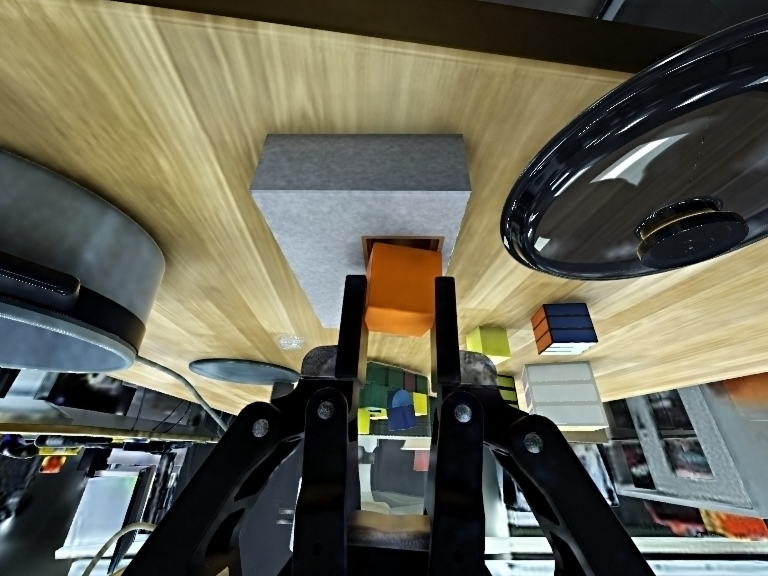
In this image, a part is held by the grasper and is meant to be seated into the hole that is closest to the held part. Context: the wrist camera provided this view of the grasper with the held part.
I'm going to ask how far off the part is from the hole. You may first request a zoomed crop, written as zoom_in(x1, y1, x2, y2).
zoom_in(340, 240, 460, 360)
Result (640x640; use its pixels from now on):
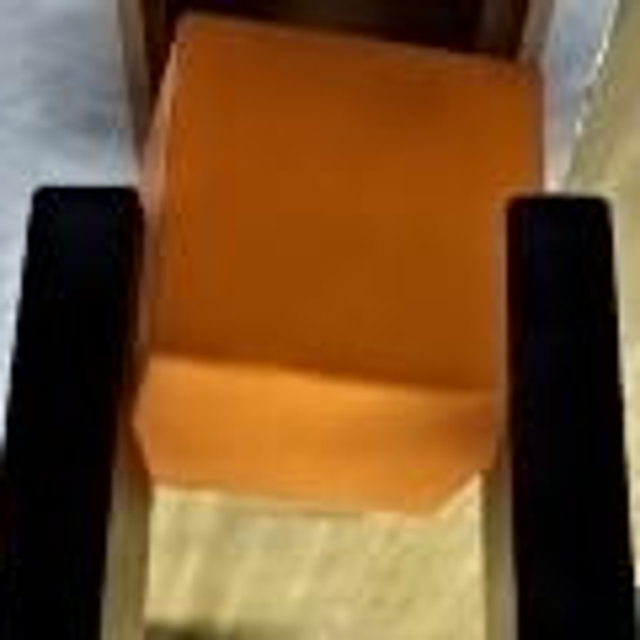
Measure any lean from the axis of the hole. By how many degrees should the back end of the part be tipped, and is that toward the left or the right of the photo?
2°, toward the right.
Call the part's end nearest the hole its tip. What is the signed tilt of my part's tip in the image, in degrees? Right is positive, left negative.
2°
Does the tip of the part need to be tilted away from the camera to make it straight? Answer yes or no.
yes
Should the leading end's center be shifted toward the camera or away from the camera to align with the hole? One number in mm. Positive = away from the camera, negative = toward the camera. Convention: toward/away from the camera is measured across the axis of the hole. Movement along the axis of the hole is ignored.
0.1
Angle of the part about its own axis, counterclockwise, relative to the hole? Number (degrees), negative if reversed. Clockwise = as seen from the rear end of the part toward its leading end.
-11
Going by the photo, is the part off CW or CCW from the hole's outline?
It's off 11° CW.
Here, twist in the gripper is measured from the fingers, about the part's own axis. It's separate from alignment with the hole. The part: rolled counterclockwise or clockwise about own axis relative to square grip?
Clockwise
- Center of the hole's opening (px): (328, 104)
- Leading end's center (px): (324, 126)
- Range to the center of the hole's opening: 12.4 cm
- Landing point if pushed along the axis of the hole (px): (324, 104)
